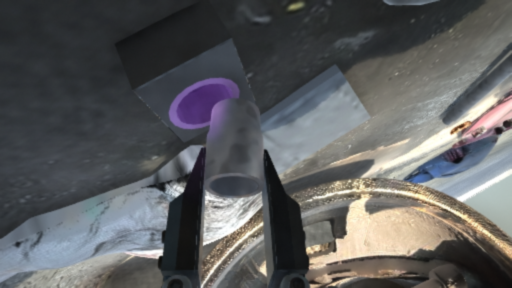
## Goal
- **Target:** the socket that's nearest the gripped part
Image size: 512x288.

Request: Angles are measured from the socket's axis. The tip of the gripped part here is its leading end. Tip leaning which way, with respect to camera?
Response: Away from the camera.
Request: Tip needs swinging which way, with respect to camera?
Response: Toward the camera.
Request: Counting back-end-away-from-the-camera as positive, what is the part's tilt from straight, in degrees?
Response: -8 degrees
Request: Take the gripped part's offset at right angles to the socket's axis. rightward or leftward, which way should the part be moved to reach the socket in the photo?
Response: leftward
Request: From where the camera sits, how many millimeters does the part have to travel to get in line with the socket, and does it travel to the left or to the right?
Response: 11.8 mm, to the left
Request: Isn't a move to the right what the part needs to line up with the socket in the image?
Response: No
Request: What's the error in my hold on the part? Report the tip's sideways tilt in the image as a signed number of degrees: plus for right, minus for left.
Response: 24°
